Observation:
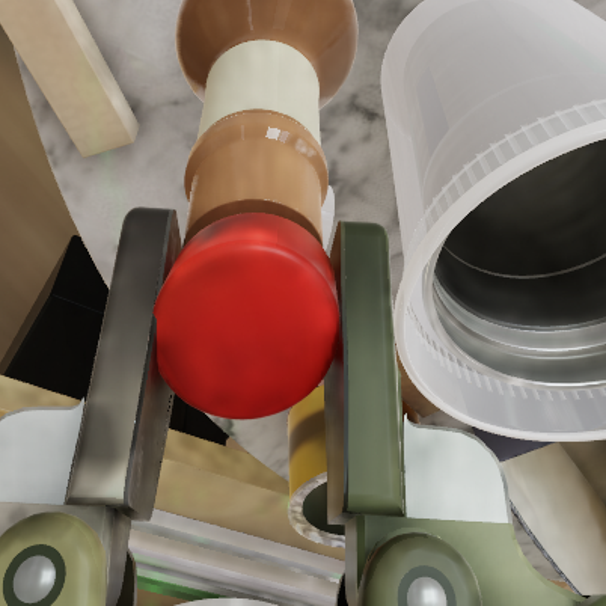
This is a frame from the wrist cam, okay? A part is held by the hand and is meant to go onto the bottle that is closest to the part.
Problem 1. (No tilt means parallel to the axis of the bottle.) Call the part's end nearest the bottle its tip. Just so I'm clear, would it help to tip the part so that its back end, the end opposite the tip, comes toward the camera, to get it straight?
No

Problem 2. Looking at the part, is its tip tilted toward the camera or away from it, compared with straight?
away

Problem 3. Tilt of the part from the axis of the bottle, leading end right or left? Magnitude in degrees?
0 deg

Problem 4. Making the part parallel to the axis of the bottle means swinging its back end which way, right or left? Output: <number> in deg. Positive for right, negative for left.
0

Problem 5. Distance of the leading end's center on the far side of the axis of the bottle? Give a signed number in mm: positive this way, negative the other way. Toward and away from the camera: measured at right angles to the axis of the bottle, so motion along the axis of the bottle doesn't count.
-1.7

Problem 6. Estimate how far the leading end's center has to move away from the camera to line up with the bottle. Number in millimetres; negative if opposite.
1.7

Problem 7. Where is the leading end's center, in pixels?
(251,295)

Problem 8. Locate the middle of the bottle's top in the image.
(253,255)

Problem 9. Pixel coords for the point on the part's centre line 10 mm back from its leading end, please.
(250,329)

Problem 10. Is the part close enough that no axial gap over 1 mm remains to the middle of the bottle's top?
no

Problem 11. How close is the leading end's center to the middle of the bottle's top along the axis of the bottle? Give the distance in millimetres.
10.3 mm

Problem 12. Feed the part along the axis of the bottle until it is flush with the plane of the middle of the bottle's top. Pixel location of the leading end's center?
(253,247)

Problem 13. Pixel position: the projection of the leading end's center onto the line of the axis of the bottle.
(252,303)

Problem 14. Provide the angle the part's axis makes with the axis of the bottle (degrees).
20

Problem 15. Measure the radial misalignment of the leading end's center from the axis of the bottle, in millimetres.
1.8
